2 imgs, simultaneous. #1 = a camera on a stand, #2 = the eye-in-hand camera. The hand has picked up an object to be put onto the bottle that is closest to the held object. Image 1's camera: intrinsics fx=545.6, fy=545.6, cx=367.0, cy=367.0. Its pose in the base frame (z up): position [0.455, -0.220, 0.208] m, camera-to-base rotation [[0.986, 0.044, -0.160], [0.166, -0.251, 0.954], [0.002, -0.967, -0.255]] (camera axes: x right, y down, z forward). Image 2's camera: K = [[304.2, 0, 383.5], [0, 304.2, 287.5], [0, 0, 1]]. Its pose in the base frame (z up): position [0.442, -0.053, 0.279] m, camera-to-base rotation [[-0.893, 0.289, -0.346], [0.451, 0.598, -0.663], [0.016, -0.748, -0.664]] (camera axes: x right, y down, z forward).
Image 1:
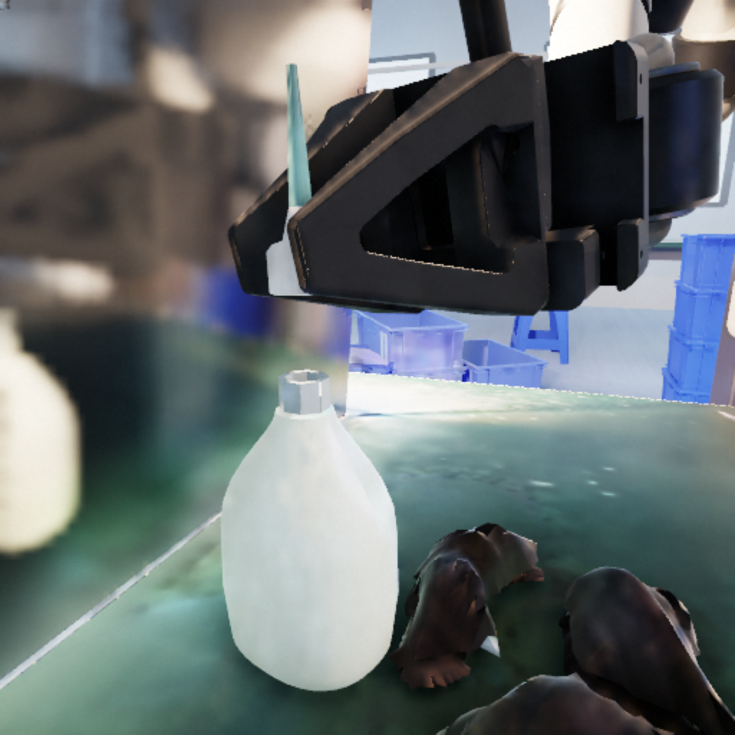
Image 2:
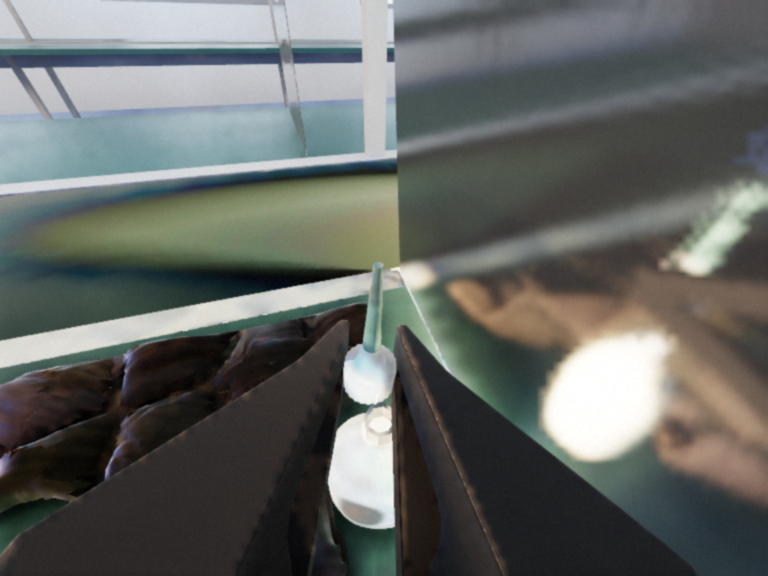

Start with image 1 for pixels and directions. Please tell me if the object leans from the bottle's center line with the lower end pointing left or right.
Right
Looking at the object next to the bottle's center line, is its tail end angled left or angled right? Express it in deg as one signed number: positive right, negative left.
-2.2
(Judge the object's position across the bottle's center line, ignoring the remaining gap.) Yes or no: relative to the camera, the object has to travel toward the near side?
No
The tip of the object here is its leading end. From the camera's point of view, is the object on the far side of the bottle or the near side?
The near side
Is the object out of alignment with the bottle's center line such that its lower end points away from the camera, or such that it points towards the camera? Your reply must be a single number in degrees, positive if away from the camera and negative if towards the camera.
-2.8
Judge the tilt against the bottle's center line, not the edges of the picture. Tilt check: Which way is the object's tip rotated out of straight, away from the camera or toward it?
The tip is rotated 2.8° toward the camera.
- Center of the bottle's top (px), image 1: (304, 376)
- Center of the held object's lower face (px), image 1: (306, 292)
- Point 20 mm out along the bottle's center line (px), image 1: (301, 293)
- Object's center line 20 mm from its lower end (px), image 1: (300, 199)
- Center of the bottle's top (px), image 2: (380, 419)
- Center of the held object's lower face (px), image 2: (368, 380)
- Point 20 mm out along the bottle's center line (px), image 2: (381, 389)
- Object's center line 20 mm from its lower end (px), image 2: (371, 341)
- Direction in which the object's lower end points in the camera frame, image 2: [-0.08, 0.74, 0.67]
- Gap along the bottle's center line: 21 mm
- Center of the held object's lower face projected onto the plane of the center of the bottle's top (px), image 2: (369, 412)
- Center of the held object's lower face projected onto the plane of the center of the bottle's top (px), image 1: (308, 381)
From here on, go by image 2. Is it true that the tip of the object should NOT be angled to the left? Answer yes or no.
yes
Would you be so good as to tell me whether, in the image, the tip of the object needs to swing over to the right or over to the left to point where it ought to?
It needs to swing 3.5° over to the right.
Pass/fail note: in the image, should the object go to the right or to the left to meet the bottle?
To the right
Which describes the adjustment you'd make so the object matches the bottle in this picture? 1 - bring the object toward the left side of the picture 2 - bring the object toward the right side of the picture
2
